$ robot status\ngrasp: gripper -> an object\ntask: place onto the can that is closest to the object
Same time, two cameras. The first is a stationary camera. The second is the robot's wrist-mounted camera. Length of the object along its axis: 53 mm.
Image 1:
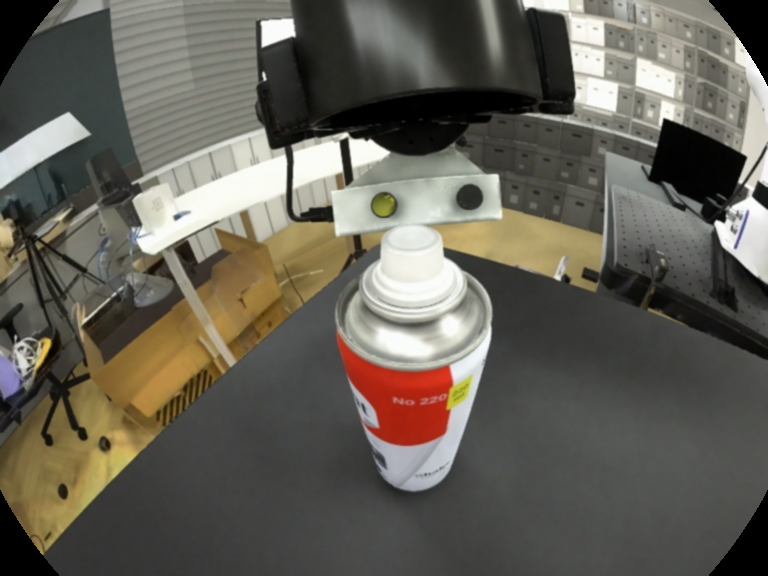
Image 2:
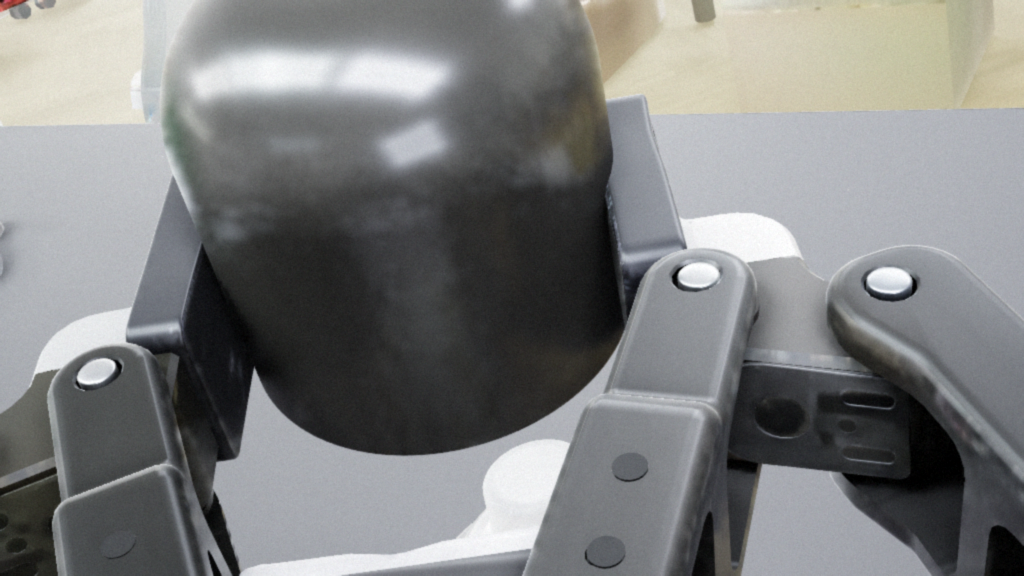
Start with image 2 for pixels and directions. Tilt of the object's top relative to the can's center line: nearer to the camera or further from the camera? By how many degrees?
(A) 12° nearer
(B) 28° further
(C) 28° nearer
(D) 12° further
A

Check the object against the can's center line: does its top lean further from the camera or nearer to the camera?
nearer

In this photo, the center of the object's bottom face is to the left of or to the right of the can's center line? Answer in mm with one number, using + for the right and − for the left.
-5

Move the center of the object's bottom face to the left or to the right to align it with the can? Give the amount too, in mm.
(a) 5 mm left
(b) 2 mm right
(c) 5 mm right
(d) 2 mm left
c

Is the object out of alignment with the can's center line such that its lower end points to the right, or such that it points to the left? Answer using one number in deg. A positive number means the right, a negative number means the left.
-3

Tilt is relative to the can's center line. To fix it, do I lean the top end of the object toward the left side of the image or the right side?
Left side

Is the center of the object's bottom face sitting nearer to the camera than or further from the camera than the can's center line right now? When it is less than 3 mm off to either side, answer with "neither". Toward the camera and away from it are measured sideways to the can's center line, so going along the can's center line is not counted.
neither

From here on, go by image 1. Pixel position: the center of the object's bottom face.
[425, 110]

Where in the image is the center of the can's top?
[411, 236]

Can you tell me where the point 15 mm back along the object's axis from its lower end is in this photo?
[415, 51]

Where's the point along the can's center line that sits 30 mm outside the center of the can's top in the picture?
[406, 124]

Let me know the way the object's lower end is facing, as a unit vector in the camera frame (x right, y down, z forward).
[0.16, 0.88, 0.45]

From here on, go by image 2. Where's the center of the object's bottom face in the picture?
[441, 305]

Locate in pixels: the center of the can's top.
[533, 472]

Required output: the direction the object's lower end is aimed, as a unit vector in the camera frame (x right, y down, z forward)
[0.16, 0.72, 0.67]

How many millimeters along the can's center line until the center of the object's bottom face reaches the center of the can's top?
33 mm

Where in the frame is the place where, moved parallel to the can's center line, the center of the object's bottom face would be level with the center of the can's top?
[503, 483]

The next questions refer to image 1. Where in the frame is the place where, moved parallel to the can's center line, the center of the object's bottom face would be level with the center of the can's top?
[428, 234]

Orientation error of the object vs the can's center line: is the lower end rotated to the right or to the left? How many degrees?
6° right

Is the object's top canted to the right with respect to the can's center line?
no
